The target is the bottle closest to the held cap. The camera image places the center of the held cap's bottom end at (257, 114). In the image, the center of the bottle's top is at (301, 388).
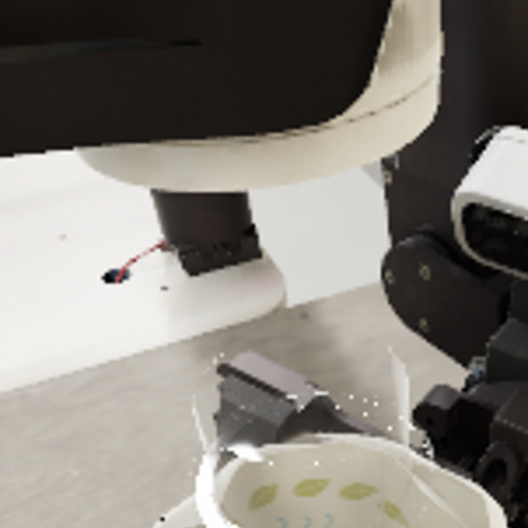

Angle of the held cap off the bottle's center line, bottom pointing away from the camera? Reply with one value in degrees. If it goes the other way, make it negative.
-3
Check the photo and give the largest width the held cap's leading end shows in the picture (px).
365
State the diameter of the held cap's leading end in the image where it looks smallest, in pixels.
129
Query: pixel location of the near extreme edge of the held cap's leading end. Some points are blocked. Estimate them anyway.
(267, 189)
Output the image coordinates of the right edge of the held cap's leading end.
(433, 92)
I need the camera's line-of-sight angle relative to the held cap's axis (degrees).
72
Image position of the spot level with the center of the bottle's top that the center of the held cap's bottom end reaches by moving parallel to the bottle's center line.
(296, 383)
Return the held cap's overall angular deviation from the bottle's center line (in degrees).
3
